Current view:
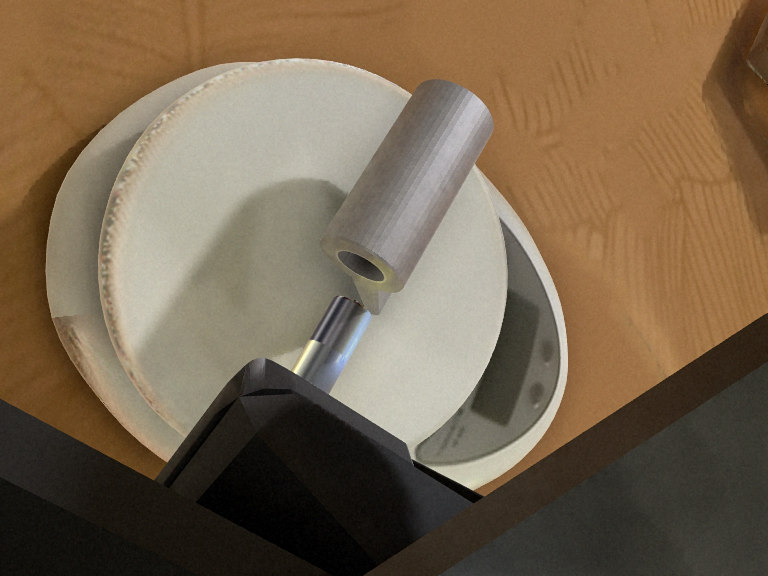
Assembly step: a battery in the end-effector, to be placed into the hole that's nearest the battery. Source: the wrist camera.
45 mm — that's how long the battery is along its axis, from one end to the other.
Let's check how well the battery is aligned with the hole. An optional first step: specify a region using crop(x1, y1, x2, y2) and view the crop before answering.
crop(250, 200, 440, 390)
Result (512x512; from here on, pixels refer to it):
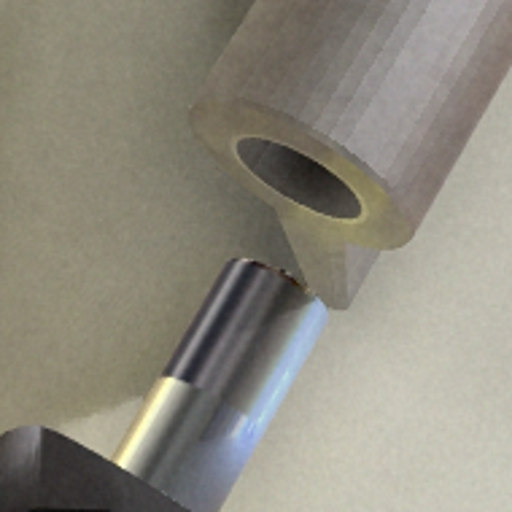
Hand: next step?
Shift the battery 3.2 mm left and 8.2 mm to the near side. Then push it straight in.
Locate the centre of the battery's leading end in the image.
[284, 276]
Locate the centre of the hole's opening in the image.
[297, 178]
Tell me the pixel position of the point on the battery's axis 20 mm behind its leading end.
[164, 482]
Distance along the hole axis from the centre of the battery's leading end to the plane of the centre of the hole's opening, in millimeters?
5.4 mm
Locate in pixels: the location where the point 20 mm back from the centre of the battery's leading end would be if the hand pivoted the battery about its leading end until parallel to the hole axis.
[162, 480]
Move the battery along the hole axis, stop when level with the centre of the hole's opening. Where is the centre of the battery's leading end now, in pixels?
[315, 223]
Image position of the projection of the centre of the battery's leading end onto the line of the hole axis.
[264, 232]
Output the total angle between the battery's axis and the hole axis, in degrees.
0.9°
